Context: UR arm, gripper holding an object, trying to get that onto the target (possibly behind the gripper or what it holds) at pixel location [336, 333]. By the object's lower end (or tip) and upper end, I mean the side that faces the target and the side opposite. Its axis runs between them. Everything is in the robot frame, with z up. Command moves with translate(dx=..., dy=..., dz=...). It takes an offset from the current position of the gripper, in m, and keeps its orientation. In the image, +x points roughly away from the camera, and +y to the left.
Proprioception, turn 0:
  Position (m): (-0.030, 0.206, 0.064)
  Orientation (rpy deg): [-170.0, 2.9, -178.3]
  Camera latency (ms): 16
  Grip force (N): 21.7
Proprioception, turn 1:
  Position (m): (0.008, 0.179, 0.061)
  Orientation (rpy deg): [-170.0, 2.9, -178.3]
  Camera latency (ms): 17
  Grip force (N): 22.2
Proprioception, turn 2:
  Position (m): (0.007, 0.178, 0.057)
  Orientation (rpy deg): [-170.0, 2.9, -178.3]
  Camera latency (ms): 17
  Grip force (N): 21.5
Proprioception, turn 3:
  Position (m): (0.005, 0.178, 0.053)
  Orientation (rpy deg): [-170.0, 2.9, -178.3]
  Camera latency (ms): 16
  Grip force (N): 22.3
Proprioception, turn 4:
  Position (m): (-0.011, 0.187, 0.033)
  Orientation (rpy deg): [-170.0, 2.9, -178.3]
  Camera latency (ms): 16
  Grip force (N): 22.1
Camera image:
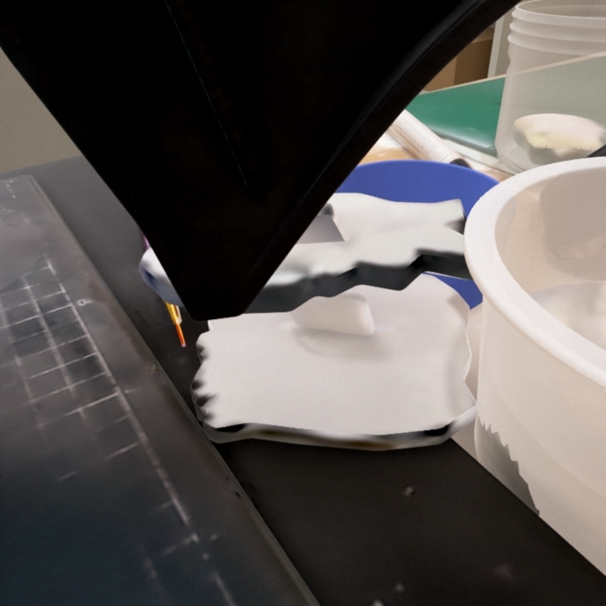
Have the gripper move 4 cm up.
translate(dx=0.000, dy=0.000, dz=0.040)

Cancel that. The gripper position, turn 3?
(0.005, 0.178, 0.053)

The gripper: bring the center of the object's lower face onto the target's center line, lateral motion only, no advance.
translate(dx=0.006, dy=-0.007, dz=0.000)

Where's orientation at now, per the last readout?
[-170.0, 2.9, -178.3]
